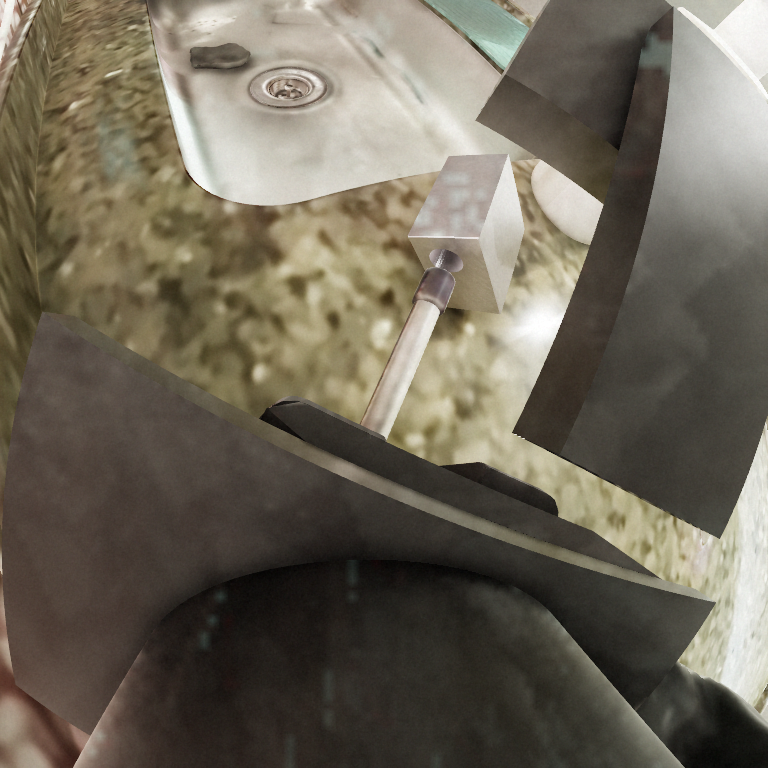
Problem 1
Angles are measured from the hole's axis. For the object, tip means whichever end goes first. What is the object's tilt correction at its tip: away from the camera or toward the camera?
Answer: The tip needs 2° toward the camera.
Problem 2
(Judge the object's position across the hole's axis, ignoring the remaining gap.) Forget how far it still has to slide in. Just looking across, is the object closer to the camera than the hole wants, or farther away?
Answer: farther away
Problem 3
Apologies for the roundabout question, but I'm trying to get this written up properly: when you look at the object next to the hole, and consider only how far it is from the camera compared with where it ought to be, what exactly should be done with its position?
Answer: Move it closer to the camera
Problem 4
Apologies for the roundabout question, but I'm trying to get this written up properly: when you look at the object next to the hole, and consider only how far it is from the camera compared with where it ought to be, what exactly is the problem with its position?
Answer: It's too far from the camera
